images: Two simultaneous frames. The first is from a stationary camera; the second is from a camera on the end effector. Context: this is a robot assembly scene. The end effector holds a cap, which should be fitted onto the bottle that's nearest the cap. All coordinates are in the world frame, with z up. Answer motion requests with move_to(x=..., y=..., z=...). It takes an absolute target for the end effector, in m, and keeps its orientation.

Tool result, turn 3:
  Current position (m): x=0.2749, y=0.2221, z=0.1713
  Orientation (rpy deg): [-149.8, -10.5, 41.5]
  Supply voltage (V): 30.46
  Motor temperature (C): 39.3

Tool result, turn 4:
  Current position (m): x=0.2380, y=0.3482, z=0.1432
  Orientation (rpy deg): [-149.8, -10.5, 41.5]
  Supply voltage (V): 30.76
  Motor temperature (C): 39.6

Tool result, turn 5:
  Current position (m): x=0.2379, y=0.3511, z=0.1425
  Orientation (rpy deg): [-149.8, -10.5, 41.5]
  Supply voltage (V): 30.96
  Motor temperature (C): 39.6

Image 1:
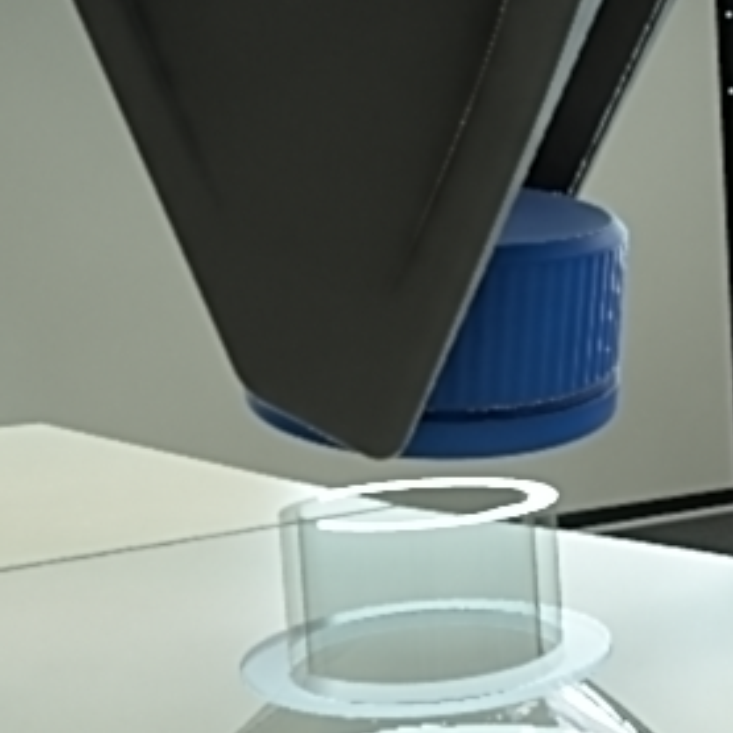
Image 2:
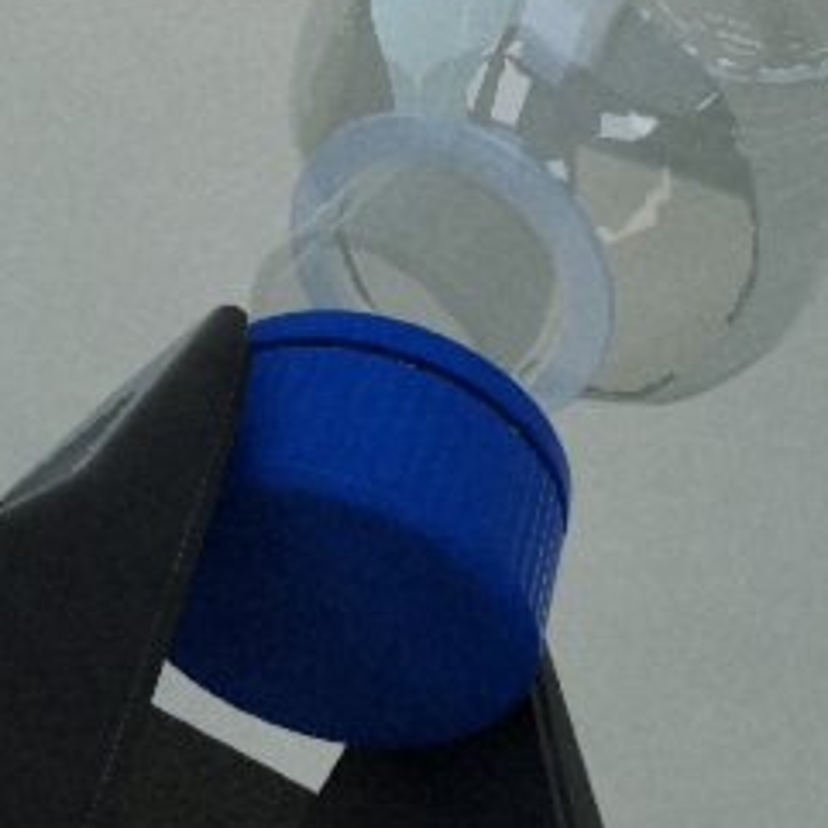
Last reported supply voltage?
30.96 V
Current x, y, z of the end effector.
x=0.2379, y=0.3511, z=0.1425
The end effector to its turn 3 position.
move_to(x=0.2749, y=0.2221, z=0.1713)
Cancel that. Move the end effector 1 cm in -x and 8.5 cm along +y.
move_to(x=0.2279, y=0.4361, z=0.1425)
